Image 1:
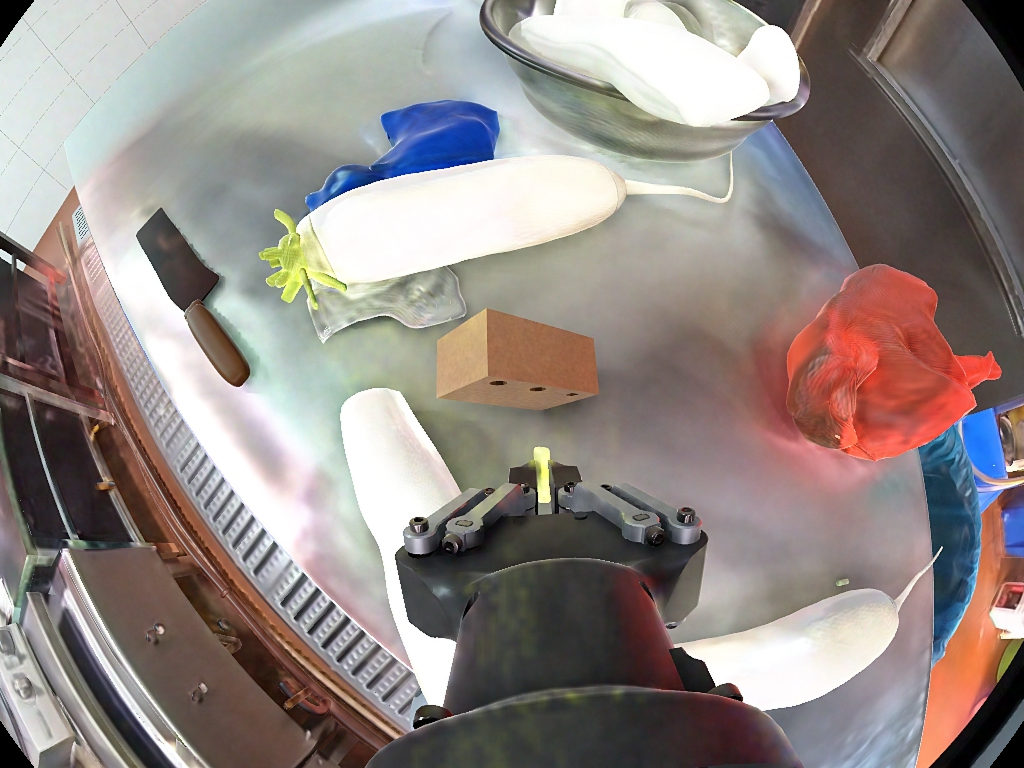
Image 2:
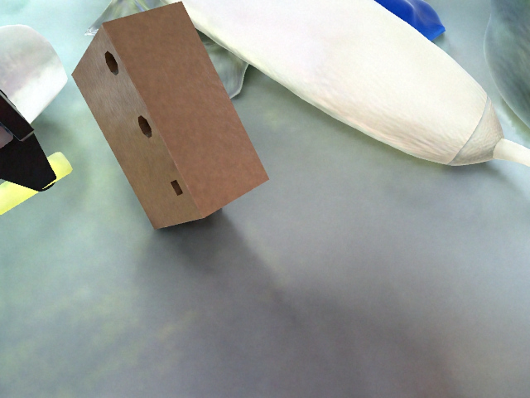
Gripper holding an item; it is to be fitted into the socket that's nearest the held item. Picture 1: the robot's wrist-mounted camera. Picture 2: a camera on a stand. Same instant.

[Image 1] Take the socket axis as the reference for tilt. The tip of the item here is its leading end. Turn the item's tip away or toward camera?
away
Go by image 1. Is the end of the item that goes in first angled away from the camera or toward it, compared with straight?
toward
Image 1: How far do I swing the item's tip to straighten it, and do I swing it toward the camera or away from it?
12°, away from the camera
